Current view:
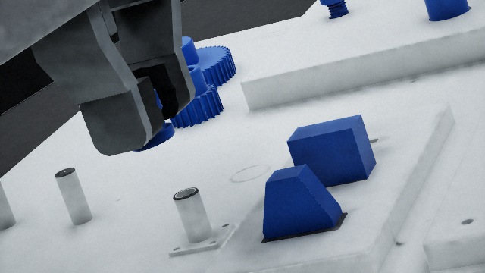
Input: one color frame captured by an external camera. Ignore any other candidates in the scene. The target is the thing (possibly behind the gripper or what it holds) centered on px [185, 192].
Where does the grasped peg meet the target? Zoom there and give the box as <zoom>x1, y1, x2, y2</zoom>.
<zoom>90, 120, 210, 240</zoom>
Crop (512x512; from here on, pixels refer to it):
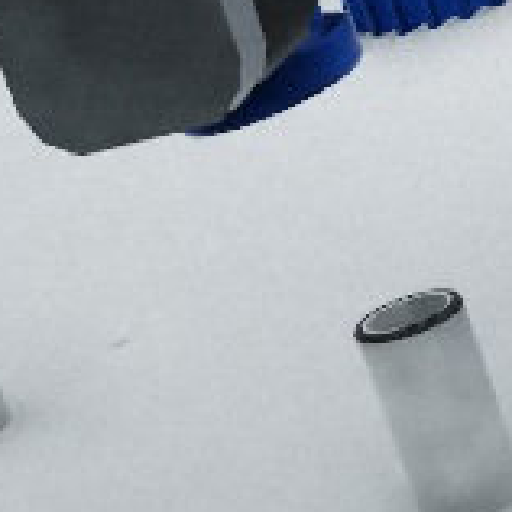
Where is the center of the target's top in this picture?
(406,312)
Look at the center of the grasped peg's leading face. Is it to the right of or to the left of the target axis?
left
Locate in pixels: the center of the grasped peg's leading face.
(272,95)
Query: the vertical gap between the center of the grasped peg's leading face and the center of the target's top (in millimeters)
18 mm
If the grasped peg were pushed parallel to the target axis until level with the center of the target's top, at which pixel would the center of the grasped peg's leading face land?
(355,326)
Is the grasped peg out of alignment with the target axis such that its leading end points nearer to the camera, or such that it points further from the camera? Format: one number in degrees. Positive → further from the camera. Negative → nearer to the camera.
-3
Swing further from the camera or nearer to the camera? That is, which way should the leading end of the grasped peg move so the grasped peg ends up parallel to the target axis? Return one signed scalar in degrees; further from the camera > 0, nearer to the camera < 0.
3
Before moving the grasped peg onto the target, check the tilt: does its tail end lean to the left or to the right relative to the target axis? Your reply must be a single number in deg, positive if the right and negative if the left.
-4
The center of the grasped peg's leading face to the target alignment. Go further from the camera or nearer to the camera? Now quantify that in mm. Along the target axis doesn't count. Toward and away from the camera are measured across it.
nearer, 1 mm
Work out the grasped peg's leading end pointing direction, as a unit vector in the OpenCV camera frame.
[0.38, 0.90, 0.22]
